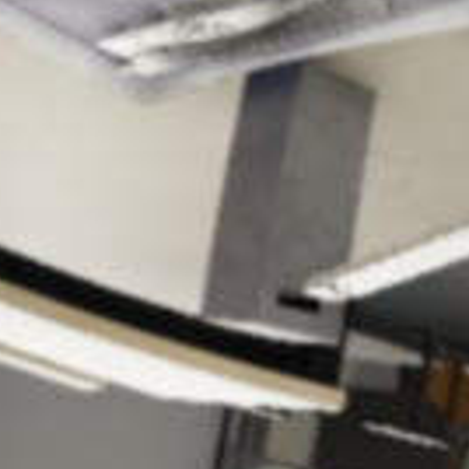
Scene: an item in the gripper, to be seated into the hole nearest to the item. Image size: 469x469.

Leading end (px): (319, 293)
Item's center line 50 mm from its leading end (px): (431, 249)
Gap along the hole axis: 19.0 mm
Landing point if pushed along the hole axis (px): (268, 292)
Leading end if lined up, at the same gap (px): (350, 301)
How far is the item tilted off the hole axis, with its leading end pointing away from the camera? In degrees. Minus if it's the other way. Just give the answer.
14.4
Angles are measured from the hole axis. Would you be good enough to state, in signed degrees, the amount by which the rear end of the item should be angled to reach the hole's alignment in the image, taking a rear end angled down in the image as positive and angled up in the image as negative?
+8.6°
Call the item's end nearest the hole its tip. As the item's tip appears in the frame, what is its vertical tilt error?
Tip tilted down
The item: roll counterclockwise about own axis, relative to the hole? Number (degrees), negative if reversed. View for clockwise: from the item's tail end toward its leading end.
-2.3
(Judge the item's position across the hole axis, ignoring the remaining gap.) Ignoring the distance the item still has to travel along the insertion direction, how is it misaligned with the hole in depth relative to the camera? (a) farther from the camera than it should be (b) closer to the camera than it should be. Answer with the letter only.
b
